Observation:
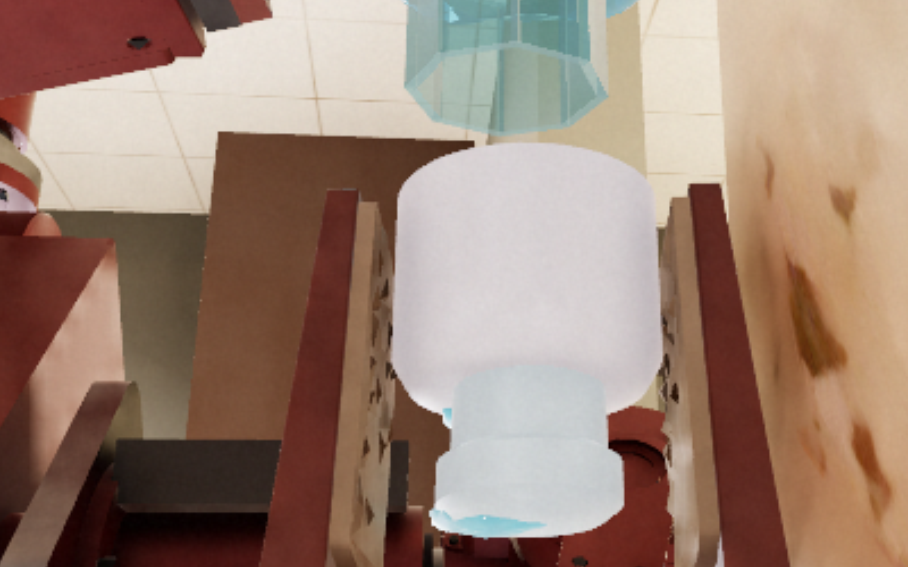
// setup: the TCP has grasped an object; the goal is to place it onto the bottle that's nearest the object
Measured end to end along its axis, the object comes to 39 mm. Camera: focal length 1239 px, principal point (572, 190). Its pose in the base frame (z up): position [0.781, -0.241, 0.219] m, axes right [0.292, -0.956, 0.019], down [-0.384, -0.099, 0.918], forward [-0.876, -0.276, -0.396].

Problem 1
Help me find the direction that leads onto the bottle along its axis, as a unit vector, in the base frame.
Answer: [0.00, 0.00, -1.00]
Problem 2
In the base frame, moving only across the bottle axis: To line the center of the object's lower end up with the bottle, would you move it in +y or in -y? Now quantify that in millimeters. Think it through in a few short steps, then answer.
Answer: Move right ≈ -2.4 mm, along [0.25, -0.97, 0.00]
Move away from the camera ≈ 0.2 mm, along [-0.97, -0.25, 0.00]
y: -2.4 × -0.97 + 0.2 × -0.25 = 2.3 mm
Final answer: +y, 2.3 mm
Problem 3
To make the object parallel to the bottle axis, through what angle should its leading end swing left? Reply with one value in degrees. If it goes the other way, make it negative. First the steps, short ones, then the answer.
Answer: Leading end at (527, 206)
30 mm back along its center line: (528, 450)
If it were straight, that would be at (528, 455)
The difference has a component of 0.3 px left
At about 9.07 px/mm, that's 0.3 / 9.07 = 0.0 mm
Its tail end leans asin(0.0 / 30) = 0° that way
Final answer: 0
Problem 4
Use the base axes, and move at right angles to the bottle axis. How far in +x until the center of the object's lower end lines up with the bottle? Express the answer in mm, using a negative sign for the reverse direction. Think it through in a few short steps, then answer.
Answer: Move right ≈ -2.4 mm, along [0.25, -0.97, 0.00]
Move away from the camera ≈ 0.2 mm, along [-0.97, -0.25, 0.00]
x: -2.4 × 0.25 + 0.2 × -0.97 = -0.8 mm
Final answer: -0.8
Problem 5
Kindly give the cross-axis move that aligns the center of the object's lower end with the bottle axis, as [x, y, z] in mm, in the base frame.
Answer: [-0.8, 2.2, 0.0]
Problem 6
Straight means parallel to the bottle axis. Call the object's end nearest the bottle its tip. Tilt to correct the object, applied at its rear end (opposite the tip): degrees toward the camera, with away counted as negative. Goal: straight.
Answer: -4°
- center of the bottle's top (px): (507, 92)
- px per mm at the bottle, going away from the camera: 3.7
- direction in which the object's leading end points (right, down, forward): [-0.02, -0.88, 0.47]
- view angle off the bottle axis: 62 deg
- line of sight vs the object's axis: 63 deg
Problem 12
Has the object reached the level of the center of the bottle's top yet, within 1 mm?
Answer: no
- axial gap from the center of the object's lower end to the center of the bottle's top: 15.7 mm
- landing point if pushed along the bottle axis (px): (526, 91)
